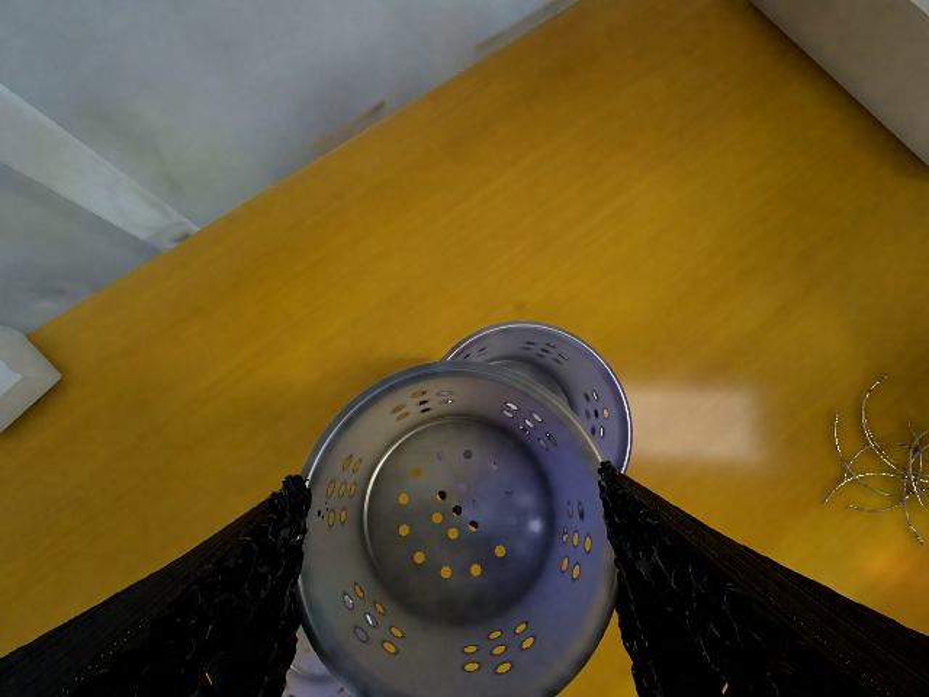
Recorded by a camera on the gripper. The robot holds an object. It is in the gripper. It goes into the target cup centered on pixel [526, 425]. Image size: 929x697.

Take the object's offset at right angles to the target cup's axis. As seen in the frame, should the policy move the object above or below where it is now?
Above

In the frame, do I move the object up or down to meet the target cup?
up

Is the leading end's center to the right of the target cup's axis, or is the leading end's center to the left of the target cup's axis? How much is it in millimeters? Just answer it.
Left, 23.3 mm

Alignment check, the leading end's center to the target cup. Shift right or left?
Right

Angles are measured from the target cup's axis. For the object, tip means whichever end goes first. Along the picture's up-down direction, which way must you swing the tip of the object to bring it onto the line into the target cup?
Upward

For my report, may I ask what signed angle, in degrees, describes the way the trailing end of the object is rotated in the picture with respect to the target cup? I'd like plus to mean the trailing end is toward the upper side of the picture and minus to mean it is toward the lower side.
+10°

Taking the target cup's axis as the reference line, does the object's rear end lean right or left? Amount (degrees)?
0 degrees
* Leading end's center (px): (457,510)
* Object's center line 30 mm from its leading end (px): (456,517)
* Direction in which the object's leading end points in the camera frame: [-0.01, 0.34, 0.94]
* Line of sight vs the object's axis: 3 degrees

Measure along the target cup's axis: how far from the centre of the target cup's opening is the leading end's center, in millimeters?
Unclear when looking along the axis: about 1 to 15 mm. A side view would settle it.
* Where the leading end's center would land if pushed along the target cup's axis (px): (457,504)
